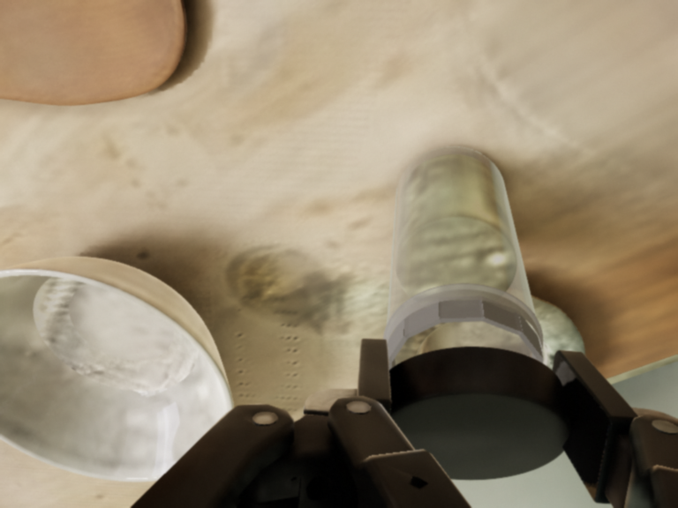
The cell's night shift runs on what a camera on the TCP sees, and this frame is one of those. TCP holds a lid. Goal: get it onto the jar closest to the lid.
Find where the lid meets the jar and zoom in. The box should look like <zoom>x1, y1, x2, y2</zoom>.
<zoom>330, 198, 640, 508</zoom>
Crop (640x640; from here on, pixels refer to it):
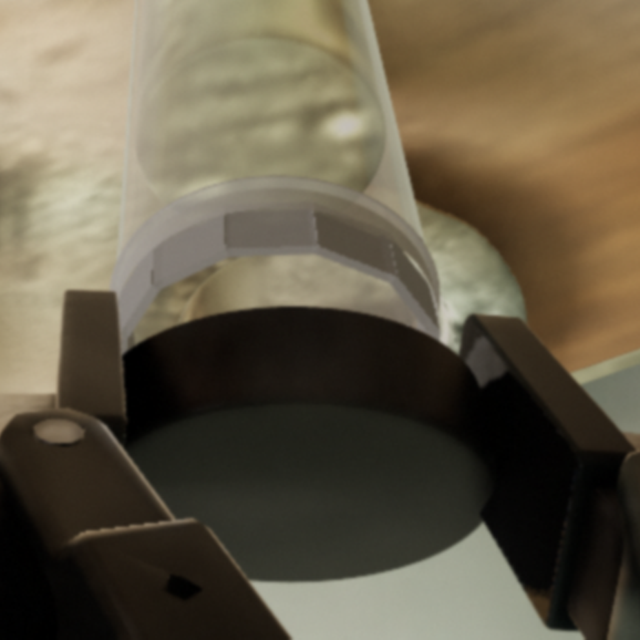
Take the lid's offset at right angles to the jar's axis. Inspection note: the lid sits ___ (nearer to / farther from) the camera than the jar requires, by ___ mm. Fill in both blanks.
Farther from, 0.7 mm
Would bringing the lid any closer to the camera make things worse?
No
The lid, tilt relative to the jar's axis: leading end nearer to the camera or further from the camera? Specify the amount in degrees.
11.2° nearer
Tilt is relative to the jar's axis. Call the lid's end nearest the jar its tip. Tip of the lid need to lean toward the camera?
No
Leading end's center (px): (281, 413)
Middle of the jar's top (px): (276, 366)
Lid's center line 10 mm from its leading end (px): (287, 483)
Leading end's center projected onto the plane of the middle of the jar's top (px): (277, 369)
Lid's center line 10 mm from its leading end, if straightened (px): (287, 475)
